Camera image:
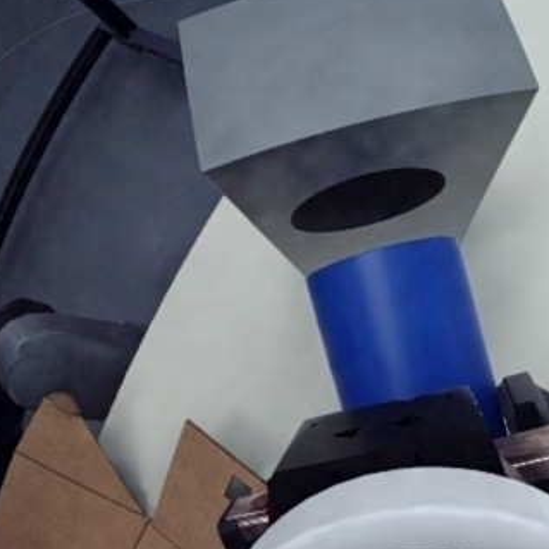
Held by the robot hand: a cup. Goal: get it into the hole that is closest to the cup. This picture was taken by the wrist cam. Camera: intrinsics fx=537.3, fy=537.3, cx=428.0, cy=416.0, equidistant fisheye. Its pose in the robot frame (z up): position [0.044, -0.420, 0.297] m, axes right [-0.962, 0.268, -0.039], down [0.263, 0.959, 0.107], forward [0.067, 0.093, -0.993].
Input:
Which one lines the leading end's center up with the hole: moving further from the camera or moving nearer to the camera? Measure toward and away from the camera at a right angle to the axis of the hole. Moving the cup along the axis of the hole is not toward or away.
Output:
Further
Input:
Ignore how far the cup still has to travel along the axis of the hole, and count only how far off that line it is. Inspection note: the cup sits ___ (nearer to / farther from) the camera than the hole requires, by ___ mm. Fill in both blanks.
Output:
Nearer to, 4.6 mm
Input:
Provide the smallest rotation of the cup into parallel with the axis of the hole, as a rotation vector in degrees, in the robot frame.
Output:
[5, 0, 1]
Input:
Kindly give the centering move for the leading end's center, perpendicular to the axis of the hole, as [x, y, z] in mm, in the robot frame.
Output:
[-0.5, 0.0, -4.6]
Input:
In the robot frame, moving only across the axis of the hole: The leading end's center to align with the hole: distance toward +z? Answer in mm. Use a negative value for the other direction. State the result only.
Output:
-4.6
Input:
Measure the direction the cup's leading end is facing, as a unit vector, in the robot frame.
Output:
[-0.02, -1.00, 0.09]
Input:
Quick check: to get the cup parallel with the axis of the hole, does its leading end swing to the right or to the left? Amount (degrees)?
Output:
1° left
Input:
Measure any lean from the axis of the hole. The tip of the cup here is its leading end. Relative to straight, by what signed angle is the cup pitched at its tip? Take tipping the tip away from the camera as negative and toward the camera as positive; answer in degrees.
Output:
+5°
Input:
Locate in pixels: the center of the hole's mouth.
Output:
(368, 202)
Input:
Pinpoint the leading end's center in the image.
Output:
(381, 258)
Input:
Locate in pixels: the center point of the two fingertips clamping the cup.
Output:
(425, 414)
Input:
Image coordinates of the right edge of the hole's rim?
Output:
(445, 182)
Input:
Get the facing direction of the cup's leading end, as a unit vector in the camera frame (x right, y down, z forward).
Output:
[-0.25, -0.95, -0.18]
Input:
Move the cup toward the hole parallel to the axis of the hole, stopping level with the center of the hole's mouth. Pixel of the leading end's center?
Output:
(365, 199)
